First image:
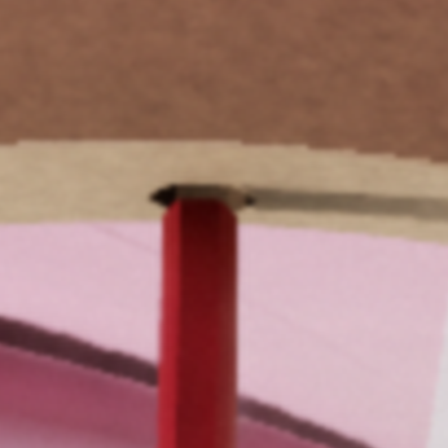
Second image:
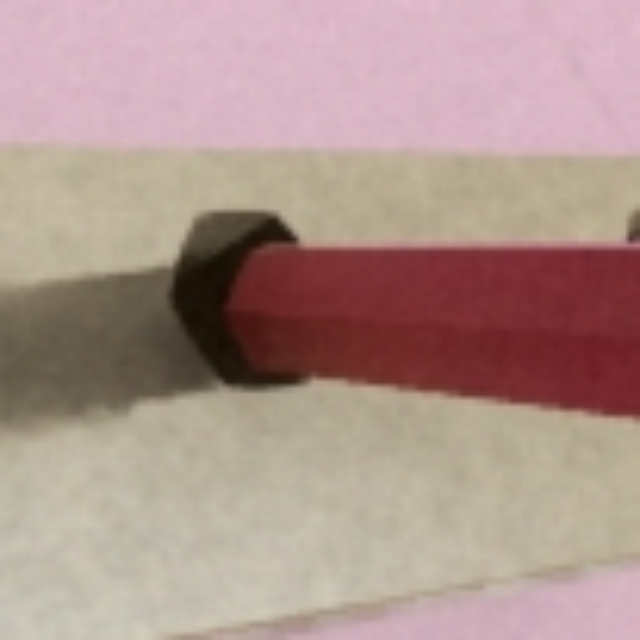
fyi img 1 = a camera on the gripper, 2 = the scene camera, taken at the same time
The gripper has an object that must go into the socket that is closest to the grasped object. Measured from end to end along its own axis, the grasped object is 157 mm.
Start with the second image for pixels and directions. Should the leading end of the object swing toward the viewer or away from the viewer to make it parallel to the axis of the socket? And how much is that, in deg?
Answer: Toward, 7.5°
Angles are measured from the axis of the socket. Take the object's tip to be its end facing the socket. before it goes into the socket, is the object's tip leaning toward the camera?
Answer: no
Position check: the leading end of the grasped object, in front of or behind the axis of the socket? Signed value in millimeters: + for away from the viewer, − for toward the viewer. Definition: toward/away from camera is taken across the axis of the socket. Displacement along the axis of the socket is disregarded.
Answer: 0
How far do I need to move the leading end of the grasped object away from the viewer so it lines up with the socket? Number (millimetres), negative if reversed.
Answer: 0
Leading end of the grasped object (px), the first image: [200, 215]
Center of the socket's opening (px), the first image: [201, 199]
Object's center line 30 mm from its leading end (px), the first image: [196, 418]
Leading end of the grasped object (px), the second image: [282, 307]
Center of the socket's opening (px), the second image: [253, 296]
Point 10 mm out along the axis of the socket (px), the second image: [335, 248]
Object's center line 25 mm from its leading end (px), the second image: [557, 323]
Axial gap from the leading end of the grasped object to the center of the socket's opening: 3 mm
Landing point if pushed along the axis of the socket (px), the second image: [259, 320]
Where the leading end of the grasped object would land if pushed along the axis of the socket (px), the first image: [200, 195]
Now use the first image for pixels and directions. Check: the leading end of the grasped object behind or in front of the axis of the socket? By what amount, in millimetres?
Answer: In front, 2 mm
